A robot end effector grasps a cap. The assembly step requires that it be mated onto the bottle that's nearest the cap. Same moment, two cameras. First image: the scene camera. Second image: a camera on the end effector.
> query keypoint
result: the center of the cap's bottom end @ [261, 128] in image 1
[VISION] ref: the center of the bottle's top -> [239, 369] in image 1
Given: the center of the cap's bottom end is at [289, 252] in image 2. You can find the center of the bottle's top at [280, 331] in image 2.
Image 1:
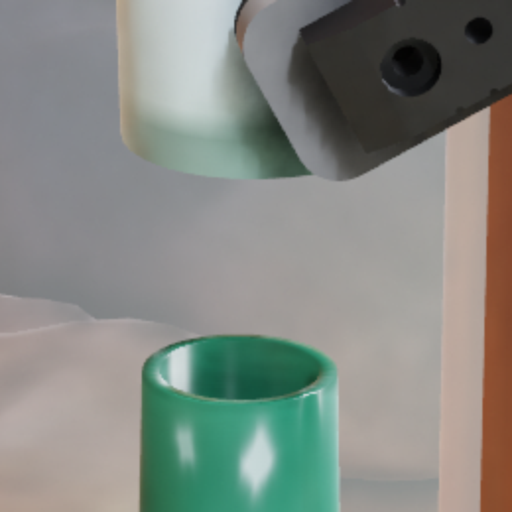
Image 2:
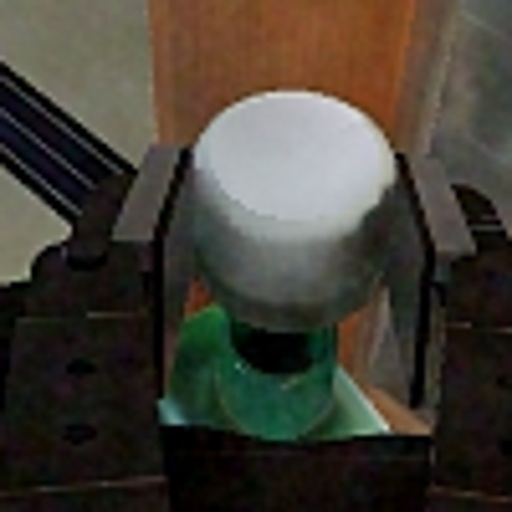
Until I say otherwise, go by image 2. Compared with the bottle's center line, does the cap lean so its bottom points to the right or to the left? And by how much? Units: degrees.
1 degree right
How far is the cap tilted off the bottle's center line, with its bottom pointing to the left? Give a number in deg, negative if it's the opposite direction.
-1
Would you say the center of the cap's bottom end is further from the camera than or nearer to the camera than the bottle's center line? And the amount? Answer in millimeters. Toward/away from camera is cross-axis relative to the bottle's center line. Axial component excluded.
2 mm nearer
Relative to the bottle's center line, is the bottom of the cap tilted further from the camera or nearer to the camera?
nearer
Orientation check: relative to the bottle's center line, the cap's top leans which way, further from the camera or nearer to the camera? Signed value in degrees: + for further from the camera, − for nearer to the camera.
2
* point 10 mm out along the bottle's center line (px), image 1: [240, 286]
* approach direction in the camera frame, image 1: [-0.01, 0.92, 0.39]
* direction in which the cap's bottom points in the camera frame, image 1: [0.02, 0.91, 0.41]
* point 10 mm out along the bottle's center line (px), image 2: [283, 302]
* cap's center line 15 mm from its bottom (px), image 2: [292, 193]
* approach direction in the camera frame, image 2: [-0.05, 0.67, 0.74]
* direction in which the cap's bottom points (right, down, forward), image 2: [-0.03, 0.69, 0.72]
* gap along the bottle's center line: 28 mm
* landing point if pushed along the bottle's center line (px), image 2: [281, 342]
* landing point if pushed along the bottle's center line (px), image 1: [260, 368]
